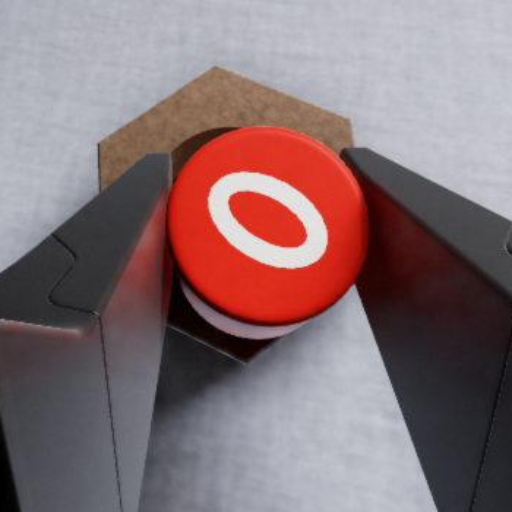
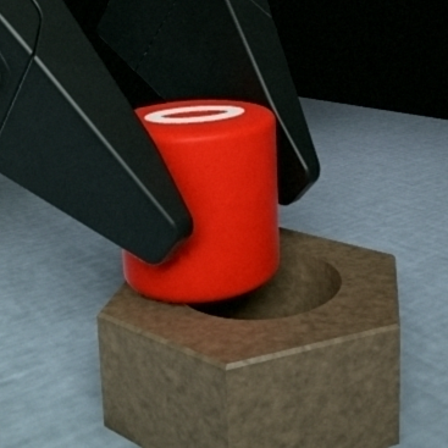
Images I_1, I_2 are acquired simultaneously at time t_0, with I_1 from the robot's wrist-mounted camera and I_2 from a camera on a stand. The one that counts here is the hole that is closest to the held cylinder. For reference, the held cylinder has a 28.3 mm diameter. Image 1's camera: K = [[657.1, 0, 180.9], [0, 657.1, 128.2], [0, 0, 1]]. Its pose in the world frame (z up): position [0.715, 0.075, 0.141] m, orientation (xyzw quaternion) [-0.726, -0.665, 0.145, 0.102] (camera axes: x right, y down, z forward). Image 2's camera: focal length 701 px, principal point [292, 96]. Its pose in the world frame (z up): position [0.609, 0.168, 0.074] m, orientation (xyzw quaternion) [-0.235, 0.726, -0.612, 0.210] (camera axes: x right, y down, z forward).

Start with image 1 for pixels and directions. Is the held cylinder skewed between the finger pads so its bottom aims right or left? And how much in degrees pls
Right, 1°

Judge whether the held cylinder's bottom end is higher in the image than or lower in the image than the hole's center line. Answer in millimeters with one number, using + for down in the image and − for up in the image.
10

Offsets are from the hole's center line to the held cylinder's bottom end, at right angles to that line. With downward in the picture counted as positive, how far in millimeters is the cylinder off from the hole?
+10 mm

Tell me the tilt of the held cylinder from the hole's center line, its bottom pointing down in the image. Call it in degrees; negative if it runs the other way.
1

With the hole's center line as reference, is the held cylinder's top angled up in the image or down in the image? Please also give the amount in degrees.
Up, 1°

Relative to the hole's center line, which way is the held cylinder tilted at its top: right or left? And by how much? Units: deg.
Right, 2°

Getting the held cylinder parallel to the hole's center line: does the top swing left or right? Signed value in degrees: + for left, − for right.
2

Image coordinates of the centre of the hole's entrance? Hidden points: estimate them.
[230, 201]

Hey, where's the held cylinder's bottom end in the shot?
[254, 256]

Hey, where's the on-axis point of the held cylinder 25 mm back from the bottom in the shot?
[264, 225]

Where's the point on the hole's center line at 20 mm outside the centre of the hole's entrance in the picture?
[229, 171]

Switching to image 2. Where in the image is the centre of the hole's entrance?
[259, 280]

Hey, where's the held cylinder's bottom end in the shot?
[203, 268]

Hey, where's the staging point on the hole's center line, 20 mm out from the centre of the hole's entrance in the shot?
[256, 173]

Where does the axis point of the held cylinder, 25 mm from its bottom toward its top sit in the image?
[196, 137]

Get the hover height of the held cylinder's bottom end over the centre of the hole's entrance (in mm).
1 mm

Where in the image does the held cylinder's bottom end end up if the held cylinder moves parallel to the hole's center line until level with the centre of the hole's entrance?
[203, 273]

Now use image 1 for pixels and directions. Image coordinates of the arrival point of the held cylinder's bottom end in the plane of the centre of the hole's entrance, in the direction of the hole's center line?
[254, 257]
